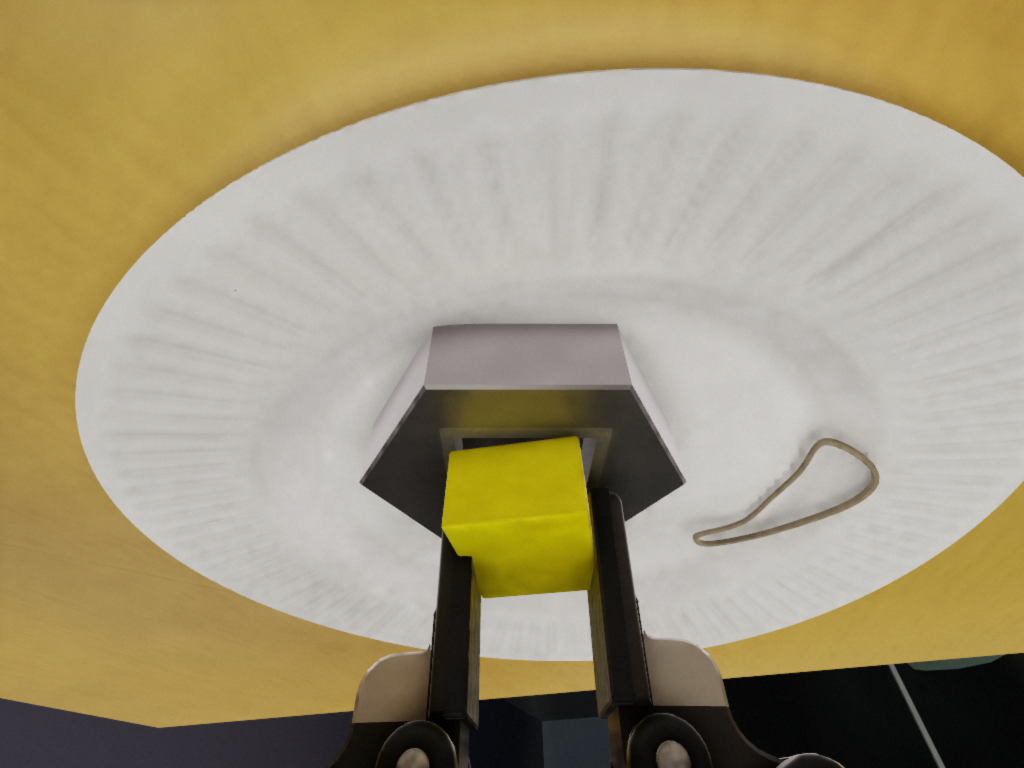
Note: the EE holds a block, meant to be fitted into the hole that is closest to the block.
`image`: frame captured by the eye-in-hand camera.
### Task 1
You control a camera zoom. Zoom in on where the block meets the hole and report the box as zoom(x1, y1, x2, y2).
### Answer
zoom(360, 330, 670, 640)
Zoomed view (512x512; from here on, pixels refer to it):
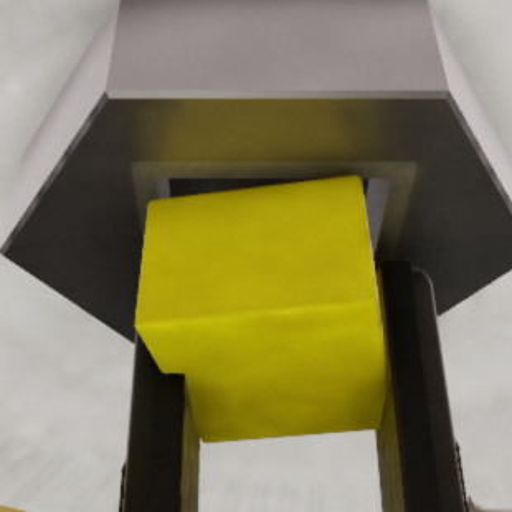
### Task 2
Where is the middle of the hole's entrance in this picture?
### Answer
(270, 255)
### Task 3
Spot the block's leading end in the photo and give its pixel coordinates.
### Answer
(274, 259)
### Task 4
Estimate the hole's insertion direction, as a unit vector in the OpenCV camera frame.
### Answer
[-0.01, -0.72, 0.69]
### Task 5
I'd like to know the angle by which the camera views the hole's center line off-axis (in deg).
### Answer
58°
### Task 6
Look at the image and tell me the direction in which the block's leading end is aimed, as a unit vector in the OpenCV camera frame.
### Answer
[0.00, -0.70, 0.71]
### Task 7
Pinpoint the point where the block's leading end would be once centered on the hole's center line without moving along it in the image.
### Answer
(270, 267)
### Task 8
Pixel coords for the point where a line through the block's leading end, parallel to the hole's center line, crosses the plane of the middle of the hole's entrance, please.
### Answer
(273, 246)
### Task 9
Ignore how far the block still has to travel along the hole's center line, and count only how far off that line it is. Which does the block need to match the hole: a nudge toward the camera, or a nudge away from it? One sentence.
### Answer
It needs a nudge away from the camera.
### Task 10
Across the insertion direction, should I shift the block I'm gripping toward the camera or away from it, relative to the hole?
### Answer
I should shift it away from the camera.
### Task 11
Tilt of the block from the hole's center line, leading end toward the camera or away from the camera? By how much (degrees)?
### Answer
away, 2°
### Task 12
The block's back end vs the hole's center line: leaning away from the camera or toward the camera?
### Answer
toward
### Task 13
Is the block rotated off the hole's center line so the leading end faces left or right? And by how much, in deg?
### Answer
0°
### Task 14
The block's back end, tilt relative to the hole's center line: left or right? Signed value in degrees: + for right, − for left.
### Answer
0
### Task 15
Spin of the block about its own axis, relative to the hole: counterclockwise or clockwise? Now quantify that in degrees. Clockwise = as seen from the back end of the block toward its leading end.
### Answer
counterclockwise, 11°
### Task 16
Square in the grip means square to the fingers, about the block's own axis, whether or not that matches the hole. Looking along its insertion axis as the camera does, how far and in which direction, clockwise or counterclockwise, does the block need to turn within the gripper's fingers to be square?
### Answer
It needs to turn 9° clockwise in the fingers.
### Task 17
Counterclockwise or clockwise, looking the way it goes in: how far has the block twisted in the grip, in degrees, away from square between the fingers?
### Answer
counterclockwise, 9 degrees
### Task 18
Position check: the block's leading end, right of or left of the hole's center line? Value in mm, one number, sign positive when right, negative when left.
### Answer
0.6
